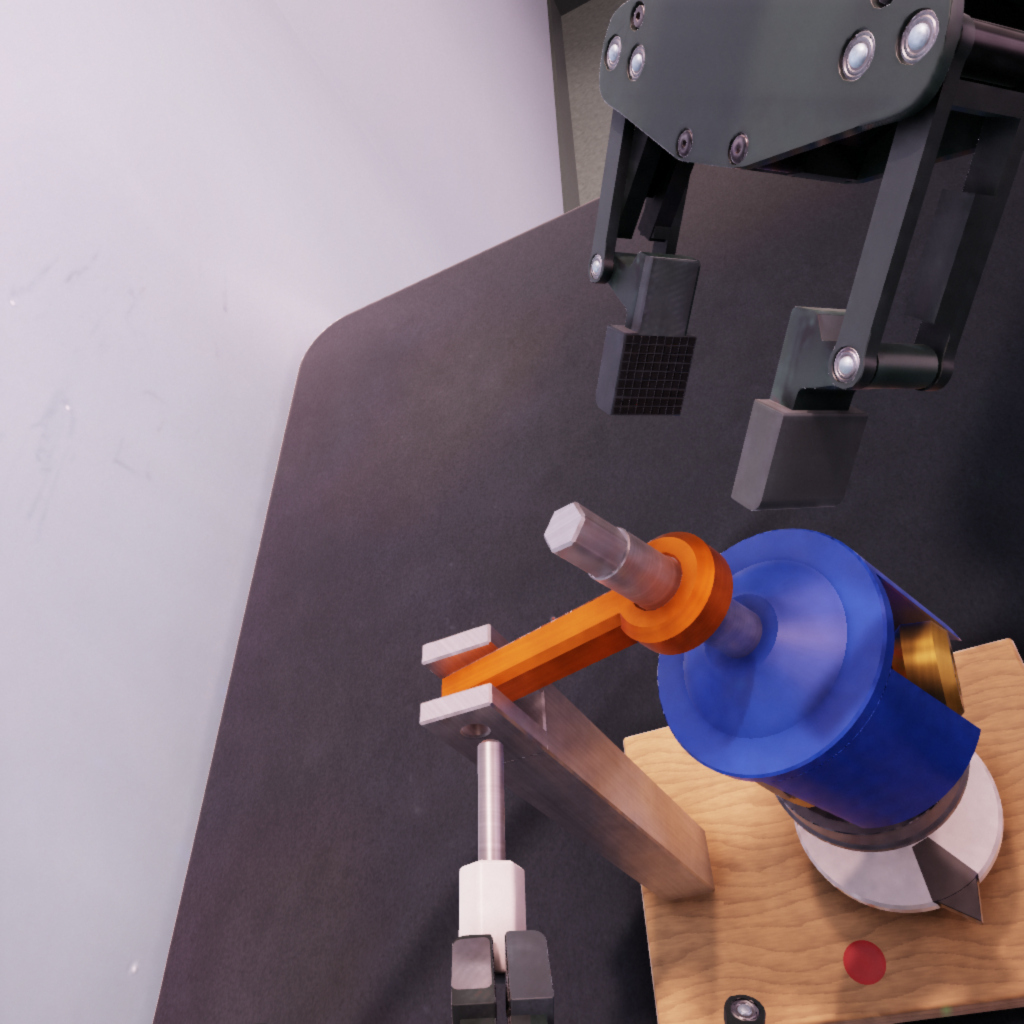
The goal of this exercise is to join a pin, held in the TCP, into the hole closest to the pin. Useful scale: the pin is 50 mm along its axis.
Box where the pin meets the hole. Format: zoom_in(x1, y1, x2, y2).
zoom_in(410, 690, 600, 880)
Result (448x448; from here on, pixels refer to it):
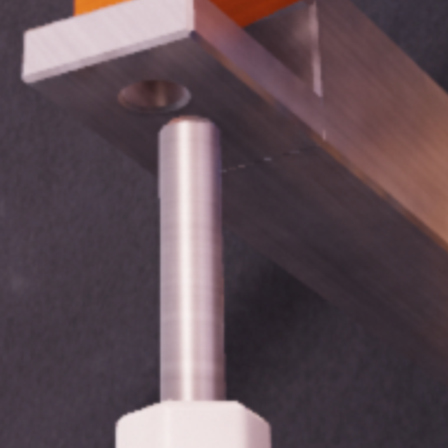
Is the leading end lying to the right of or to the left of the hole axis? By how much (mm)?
4 mm right
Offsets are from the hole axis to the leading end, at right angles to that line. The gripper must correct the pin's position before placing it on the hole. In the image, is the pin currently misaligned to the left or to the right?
To the right
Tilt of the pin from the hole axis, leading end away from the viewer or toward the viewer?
Toward
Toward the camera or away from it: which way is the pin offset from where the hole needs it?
Toward
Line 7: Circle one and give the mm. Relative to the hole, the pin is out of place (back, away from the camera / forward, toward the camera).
Forward, toward the camera, 4 mm
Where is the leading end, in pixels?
(189, 123)
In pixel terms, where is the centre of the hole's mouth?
(154, 95)
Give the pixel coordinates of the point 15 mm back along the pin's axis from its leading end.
(191, 274)
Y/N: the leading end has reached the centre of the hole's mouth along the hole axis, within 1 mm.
No
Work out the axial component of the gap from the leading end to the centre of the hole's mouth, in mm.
5
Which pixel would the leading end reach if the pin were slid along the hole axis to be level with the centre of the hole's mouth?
(189, 76)
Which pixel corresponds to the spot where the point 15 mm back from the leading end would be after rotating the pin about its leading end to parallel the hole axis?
(191, 270)
